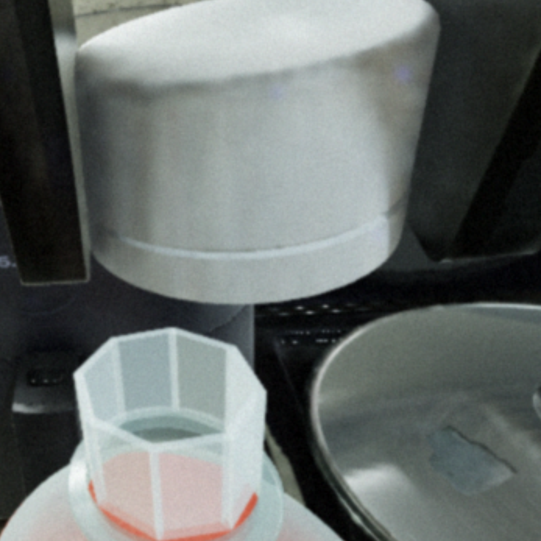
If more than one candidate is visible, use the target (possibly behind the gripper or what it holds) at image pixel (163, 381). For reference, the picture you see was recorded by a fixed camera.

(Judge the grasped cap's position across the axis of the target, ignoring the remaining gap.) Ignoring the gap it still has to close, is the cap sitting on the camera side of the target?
Yes
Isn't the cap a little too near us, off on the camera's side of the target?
Yes
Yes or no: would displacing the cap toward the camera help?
No
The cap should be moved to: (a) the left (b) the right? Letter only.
a
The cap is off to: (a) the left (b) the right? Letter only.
b
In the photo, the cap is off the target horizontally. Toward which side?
The right side
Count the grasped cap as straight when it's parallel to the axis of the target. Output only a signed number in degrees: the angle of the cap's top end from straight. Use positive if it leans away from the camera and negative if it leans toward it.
-4
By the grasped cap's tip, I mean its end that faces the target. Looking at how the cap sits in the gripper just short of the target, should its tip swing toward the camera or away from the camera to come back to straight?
Its tip should swing 4° toward the camera.
